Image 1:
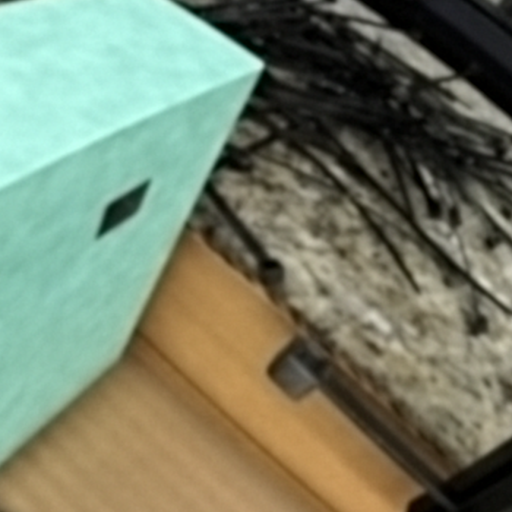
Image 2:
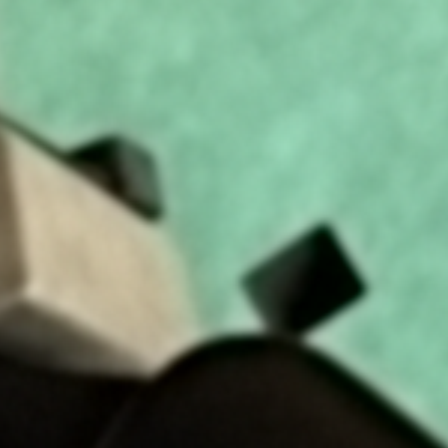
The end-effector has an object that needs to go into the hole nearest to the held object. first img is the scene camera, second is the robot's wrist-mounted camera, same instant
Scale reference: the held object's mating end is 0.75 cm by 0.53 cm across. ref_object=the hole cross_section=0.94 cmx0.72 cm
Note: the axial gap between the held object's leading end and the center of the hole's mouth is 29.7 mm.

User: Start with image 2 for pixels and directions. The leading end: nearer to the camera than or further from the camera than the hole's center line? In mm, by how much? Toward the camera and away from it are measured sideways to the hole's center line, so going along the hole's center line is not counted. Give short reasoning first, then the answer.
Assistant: Image 2: leading end at (127, 202), hole at (303, 285)
Image 1: leading end at (280, 350), hole at (123, 208)
Let g be the gap along the axis, d the offset away from image 2's camera, and s the offset downward in image 2
s ≈ -0.6 mm
In image 2 it looks 14.5 mm out along the axis: 0.38 g + 0.93 d = 14.5
In image 1 it looks 29.0 mm out along the axis: 0.94 g + 0.34 d + 0.04 s = 29.0
Solving: g = 29.6 mm, d = 3.5 mm
Answer: Further, 3.5 mm

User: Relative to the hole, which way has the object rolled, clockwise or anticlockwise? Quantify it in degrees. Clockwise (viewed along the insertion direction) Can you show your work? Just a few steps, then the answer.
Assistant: Across its leading end, its midline runs from (121, 171) to (133, 234)
Matched to the hole, that would run from (113, 175) to (141, 230)
So it's rolled about 16° clockwise
Answer: Clockwise, 16 degrees

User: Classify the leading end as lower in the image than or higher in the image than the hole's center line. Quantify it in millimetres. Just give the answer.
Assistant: Higher, 0.6 mm

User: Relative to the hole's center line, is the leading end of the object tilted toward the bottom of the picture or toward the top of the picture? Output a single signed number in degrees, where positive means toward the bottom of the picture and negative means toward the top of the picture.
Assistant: 3

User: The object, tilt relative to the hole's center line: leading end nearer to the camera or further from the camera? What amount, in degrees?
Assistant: Nearer, 3 degrees
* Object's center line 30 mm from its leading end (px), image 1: (427, 484)
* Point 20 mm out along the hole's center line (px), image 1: (230, 299)
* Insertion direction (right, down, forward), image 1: [-0.76, -0.63, 0.15]
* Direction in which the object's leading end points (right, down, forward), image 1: [-0.73, -0.67, 0.11]
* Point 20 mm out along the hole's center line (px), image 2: (212, 247)
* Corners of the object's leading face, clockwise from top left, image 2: (80, 186), (162, 156), (176, 219), (92, 248)
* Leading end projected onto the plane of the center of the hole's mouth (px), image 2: (271, 264)
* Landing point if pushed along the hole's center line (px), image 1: (125, 219)

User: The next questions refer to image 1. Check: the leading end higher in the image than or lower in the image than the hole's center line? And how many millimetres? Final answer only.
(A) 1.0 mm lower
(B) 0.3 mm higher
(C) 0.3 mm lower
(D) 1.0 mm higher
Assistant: A

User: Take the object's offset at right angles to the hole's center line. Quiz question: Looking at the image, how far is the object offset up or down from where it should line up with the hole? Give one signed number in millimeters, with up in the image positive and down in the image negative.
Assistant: -1.0 mm
